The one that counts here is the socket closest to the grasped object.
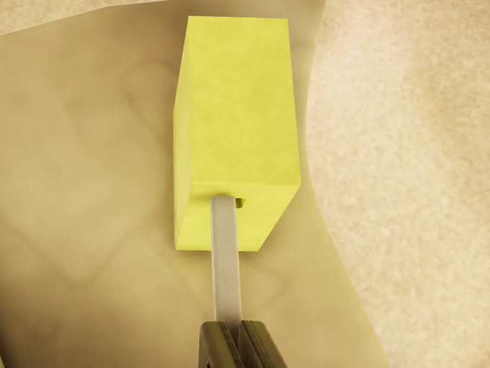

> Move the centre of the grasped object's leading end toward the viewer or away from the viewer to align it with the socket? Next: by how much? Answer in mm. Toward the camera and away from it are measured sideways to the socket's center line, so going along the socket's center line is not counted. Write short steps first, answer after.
Leading end at (222, 201), socket at (231, 203)
Gap along the axis ≈ 1.5 mm
Pushed straight in, it lands at (222, 196)
Its miss has a component of 7.1 px toward the viewer
Scale that way ≈ 1.34 px/mm
Offset = 7.1 / 1.34 = 5.3 mm
Final answer: 5.3 mm away
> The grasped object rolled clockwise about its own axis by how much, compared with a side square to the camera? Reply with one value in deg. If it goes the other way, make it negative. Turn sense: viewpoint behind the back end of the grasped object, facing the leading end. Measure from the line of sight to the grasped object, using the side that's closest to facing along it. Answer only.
9
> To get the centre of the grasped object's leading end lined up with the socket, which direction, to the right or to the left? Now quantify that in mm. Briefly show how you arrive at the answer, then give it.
Leading end at (222, 201), socket at (231, 203)
Gap along the axis ≈ 1.5 mm
Pushed straight in, it lands at (222, 196)
Its miss has a component of 9.1 px to the left
Scale that way ≈ 3.37 px/mm
Offset = 9.1 / 3.37 = 2.7 mm
Final answer: 2.7 mm right
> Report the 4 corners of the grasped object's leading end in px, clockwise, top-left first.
(211, 195), (235, 196), (232, 206), (209, 205)
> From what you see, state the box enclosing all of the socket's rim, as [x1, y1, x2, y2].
[217, 197, 246, 208]
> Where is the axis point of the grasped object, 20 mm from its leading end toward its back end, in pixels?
(225, 265)
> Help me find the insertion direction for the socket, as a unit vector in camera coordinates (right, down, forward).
[0.01, -0.94, 0.33]
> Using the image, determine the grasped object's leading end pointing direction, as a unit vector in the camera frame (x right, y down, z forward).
[0.01, -0.94, 0.35]
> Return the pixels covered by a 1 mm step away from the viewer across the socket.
1.3
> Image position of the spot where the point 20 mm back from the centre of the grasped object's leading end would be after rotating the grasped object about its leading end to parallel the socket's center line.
(224, 265)
